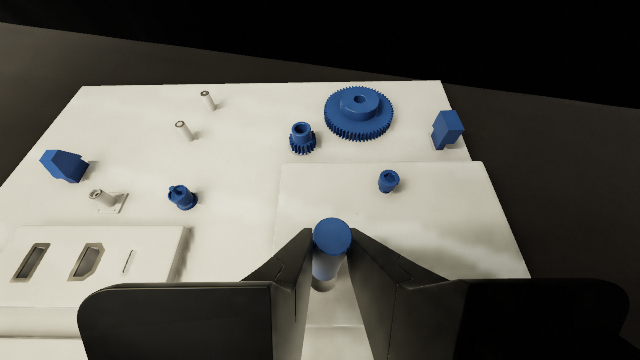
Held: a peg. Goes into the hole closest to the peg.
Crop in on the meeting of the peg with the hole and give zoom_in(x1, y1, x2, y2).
zoom_in(280, 230, 380, 330)
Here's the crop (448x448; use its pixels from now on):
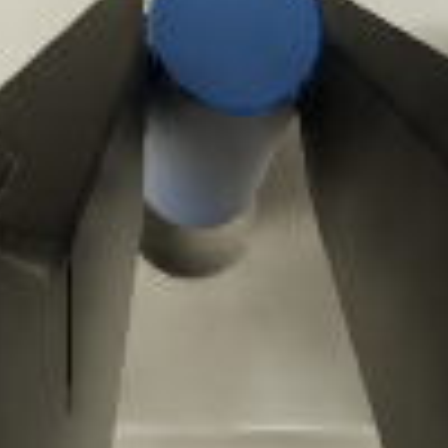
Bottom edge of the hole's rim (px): [191, 278]
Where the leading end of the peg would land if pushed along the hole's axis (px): [198, 171]
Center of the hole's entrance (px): [191, 206]
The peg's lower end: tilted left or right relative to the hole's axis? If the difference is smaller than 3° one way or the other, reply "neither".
Left
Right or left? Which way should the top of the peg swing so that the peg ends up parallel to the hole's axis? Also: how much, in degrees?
Left, 5°
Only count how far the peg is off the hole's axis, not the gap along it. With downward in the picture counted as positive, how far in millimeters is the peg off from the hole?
-4 mm
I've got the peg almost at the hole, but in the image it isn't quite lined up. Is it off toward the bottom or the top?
top
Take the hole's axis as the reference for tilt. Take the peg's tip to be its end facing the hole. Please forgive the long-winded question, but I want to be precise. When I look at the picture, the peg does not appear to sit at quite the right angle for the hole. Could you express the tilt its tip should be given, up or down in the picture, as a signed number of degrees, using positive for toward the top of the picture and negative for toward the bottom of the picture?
+3°
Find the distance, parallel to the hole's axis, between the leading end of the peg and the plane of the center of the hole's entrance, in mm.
Can't tell exactly when looking along the axis: probably 0 to 8 mm. A side view would settle it.
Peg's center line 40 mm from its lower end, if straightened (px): [194, 82]
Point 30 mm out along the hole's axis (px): [186, 161]
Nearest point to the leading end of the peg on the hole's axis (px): [190, 200]
